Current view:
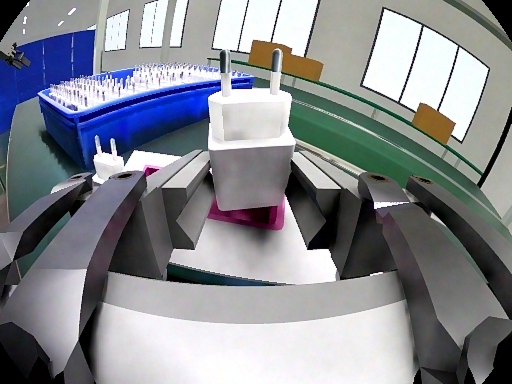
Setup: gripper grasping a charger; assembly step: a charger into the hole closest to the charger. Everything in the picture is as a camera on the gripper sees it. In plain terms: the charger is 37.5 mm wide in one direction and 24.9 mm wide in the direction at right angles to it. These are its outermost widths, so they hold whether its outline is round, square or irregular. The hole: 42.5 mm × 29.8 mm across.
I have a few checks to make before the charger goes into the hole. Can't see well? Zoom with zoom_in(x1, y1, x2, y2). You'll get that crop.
zoom_in(120, 40, 360, 280)
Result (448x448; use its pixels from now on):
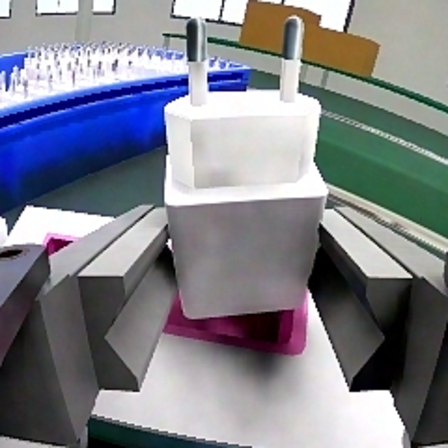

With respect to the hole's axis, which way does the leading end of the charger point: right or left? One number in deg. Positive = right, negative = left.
5.2

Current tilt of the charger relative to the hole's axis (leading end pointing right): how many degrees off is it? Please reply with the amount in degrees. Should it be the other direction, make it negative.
5.2

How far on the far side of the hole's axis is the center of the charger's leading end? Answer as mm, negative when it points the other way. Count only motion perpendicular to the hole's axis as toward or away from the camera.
0.5

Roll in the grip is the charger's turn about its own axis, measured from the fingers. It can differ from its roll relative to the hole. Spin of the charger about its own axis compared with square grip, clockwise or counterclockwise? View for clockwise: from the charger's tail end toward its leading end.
Counterclockwise

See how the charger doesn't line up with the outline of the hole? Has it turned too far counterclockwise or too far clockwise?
counterclockwise

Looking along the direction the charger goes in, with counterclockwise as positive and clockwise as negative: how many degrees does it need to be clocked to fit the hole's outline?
-15.7°

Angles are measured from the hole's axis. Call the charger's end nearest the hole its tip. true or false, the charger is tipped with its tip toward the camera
true

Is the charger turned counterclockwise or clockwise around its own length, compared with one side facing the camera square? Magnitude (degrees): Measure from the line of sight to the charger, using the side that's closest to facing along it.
Counterclockwise, 7.8 deg
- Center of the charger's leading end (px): (241, 284)
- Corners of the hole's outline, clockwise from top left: (180, 248), (297, 269), (290, 345), (158, 322)
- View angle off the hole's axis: 31.1 deg
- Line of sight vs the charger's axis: 40.7 deg
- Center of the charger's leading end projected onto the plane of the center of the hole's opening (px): (239, 294)
